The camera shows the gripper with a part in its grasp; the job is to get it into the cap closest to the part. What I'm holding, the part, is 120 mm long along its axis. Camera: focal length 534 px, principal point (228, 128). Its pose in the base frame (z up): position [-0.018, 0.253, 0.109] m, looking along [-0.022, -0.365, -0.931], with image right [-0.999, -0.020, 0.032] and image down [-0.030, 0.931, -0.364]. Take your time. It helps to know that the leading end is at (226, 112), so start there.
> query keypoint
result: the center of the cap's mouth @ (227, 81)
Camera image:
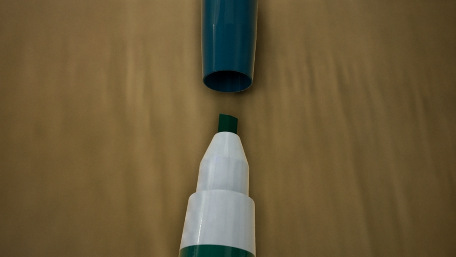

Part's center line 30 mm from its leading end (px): (217, 224)
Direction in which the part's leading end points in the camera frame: [0.07, -0.88, 0.47]
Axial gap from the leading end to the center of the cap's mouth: 11.5 mm
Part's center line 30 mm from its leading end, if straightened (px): (224, 228)
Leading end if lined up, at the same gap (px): (226, 120)
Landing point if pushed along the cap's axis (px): (227, 73)
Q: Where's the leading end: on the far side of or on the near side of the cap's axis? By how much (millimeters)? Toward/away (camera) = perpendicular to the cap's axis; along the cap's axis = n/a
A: Near side, 5.0 mm
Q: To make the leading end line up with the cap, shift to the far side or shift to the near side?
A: Far side
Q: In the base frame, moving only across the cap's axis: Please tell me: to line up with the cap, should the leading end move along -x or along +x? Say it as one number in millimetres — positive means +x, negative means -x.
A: -0.1
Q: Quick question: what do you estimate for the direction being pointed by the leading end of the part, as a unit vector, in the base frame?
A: [-0.06, -0.99, -0.12]
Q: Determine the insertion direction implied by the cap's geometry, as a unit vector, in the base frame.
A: [0.00, -1.00, -0.01]
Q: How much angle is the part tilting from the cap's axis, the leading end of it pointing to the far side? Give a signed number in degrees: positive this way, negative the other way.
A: 6
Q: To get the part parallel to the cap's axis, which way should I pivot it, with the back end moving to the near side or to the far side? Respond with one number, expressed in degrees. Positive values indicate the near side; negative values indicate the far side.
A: -6
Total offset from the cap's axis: 5.0 mm
